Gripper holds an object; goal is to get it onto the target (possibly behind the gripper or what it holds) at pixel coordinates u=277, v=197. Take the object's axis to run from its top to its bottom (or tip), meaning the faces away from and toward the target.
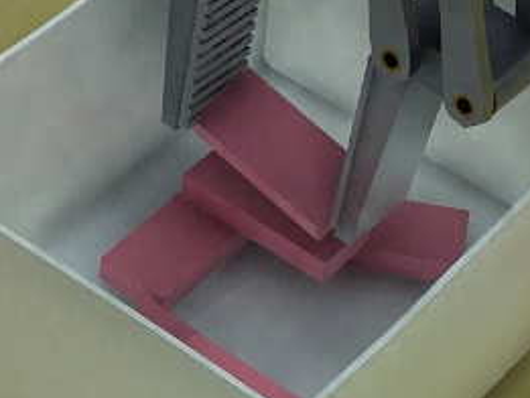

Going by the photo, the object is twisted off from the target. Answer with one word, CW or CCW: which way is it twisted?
CW
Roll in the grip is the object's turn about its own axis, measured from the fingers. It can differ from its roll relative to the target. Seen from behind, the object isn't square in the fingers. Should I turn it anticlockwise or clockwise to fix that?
anticlockwise
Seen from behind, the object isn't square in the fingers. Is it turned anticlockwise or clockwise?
clockwise
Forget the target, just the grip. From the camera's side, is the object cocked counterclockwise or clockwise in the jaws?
clockwise
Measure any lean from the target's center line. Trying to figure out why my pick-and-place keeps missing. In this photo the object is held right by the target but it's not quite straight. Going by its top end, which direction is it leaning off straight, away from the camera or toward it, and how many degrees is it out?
Toward the camera, 16°
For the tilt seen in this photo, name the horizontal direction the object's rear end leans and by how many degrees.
Left, 9°
